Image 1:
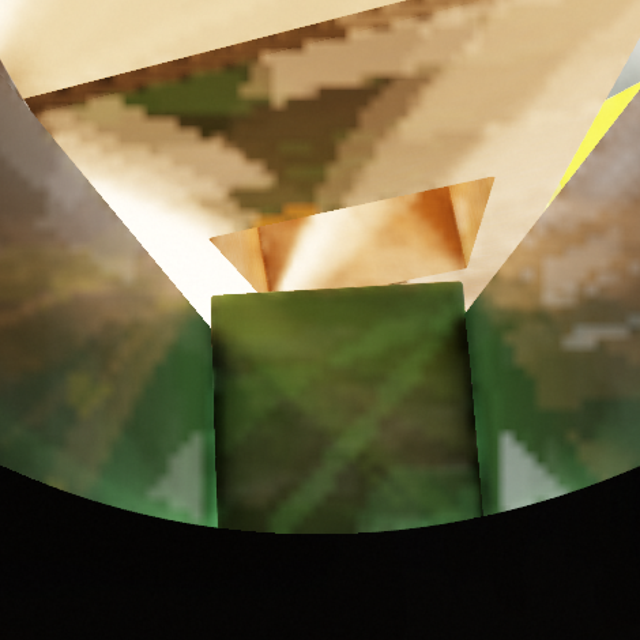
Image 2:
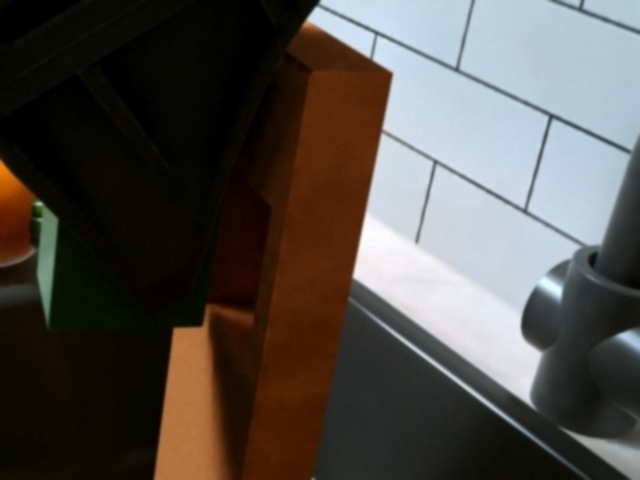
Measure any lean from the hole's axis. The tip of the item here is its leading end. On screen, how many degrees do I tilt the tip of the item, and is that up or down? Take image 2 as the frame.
3°, up

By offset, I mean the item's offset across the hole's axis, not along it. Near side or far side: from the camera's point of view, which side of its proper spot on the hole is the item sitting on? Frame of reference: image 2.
Far side

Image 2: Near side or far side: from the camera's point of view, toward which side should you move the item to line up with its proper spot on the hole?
Near side

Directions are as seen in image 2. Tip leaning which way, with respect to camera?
Toward the camera.

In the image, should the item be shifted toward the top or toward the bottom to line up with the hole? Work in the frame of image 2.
Toward the bottom
